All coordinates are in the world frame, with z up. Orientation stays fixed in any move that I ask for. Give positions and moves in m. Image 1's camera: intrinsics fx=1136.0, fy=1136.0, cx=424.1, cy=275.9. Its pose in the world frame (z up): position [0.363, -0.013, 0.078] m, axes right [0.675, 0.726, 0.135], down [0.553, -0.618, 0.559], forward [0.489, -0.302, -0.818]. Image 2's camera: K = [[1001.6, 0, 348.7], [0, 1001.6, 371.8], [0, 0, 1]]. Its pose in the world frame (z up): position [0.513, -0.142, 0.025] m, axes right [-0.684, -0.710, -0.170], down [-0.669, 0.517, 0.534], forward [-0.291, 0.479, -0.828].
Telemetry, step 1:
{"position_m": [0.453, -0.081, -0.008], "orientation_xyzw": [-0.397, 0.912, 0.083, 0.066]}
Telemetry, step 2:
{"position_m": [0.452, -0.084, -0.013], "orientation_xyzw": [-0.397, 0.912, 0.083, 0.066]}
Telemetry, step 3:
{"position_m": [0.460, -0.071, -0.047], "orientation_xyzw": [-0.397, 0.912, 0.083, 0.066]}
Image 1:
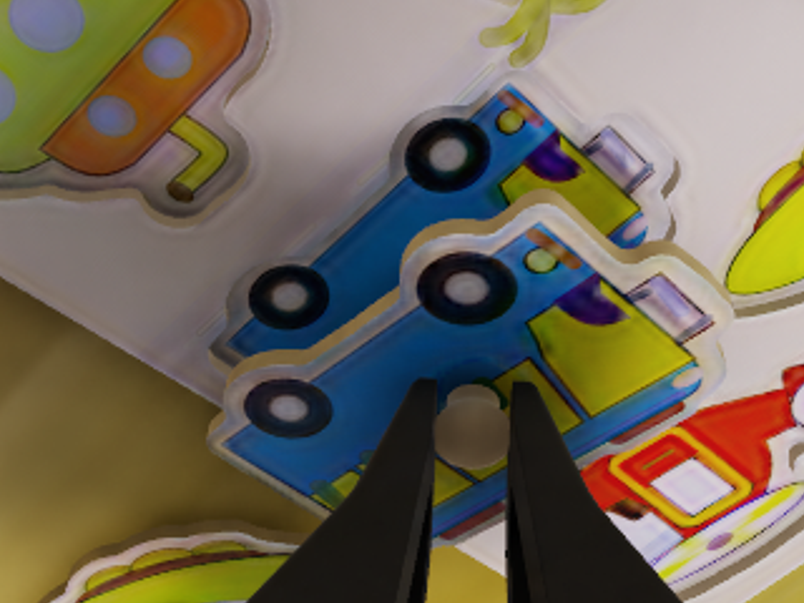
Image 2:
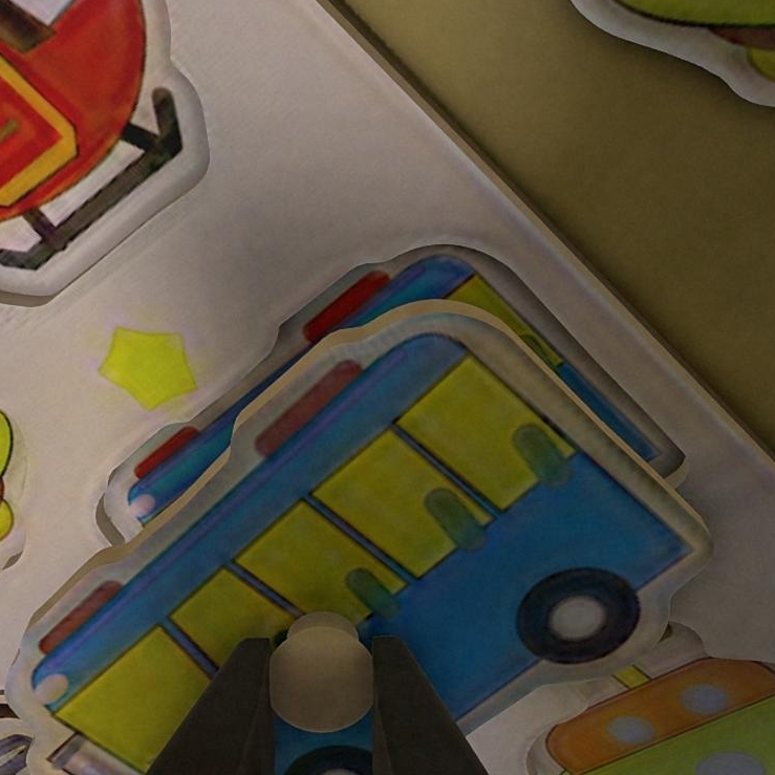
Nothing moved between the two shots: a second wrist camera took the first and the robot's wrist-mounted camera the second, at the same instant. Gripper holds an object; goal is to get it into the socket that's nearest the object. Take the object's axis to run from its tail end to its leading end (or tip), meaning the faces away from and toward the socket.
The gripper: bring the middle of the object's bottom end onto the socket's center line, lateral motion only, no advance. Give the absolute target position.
[0.459, -0.068, -0.047]

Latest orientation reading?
[-0.397, 0.912, 0.083, 0.066]

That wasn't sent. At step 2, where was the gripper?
[0.452, -0.084, -0.013]
